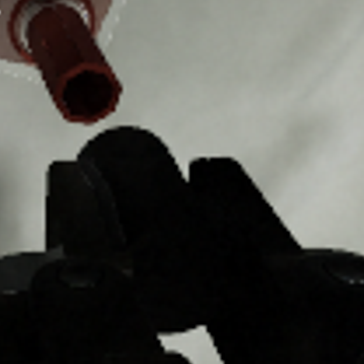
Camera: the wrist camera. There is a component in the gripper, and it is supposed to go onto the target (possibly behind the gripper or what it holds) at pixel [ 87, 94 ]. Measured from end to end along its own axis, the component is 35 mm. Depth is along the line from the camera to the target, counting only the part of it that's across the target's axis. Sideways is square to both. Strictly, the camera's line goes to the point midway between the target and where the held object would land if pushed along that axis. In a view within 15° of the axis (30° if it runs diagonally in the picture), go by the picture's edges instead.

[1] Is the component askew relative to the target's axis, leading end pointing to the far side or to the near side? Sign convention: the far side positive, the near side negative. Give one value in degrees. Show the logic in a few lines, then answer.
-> Leading end at (122, 172)
30 mm back along its center line: (164, 265)
If it were straight, that would be at (178, 282)
The difference has a component of 20.4 px to the near side
At about 5.78 px/mm, that's 20.4 / 5.78 = 3.5 mm
Its back end leans asin(3.5 / 30) = 7° that way, so its leading end points to the far side
Answer: 7

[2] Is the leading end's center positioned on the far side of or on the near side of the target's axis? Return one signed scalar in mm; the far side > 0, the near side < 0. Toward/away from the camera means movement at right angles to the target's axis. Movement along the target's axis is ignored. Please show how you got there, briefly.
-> Leading end at (122, 172), target at (87, 94)
Gap along the axis ≈ 19.9 mm
Pushed straight on, it lands at (94, 116)
Its miss has a component of 23.2 px to the far side
Scale that way ≈ 4.83 px/mm
Offset = 23.2 / 4.83 = 4.8 mm
Answer: 4.8

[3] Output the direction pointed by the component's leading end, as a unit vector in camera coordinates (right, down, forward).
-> [-0.03, -0.31, 0.95]

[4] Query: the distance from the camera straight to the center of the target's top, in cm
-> 19.8 cm
